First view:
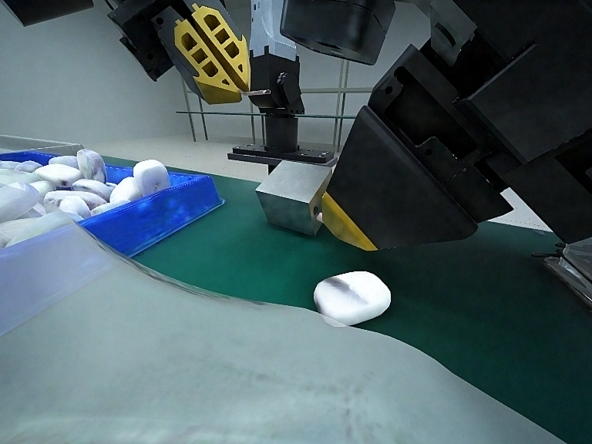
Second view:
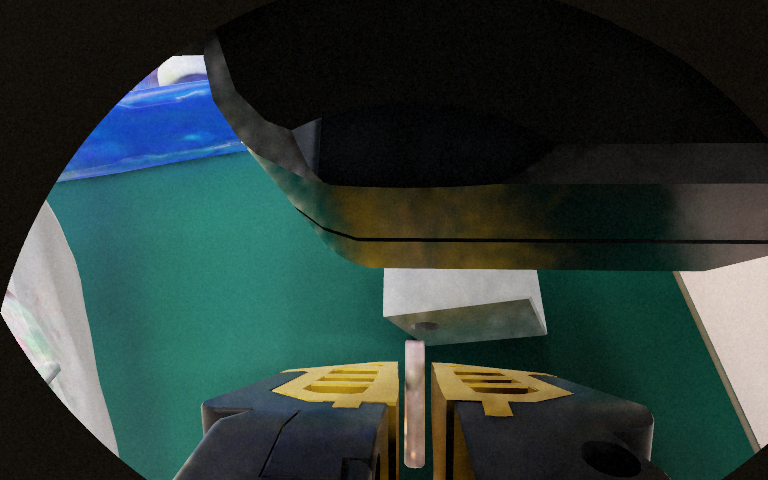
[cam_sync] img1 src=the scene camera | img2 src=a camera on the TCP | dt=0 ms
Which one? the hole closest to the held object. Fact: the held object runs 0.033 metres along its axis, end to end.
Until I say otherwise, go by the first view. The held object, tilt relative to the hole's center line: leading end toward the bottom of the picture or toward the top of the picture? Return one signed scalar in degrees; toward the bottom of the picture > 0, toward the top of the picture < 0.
-13
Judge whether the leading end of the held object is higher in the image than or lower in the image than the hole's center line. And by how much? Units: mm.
4 mm lower
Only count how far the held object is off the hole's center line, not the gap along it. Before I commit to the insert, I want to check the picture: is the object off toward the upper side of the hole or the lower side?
It's off toward the lower side in the picture.
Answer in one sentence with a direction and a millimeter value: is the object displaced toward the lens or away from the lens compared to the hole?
It is displaced 2 mm toward the lens.
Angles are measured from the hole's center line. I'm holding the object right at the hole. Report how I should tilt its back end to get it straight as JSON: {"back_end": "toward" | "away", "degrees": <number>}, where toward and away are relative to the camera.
{"back_end": "toward", "degrees": 6}
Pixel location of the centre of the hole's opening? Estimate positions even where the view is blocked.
(315, 209)
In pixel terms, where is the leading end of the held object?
(318, 215)
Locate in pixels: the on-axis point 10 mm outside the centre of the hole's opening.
(329, 212)
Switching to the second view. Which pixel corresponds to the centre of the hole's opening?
(425, 326)
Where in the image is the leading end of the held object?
(414, 340)
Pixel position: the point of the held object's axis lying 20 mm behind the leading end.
(414, 414)
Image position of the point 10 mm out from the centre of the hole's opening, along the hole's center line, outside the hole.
(426, 361)
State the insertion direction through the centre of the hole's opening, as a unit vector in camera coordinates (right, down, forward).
[0.02, -0.88, 0.48]
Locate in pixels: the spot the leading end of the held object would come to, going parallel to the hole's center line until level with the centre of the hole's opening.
(414, 328)
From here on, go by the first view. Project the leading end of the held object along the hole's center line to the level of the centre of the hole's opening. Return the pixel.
(313, 214)
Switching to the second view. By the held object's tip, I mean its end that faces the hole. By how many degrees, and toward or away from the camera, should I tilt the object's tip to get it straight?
15 degrees, away from the camera.
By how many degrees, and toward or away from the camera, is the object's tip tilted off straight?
15 degrees, toward the camera.
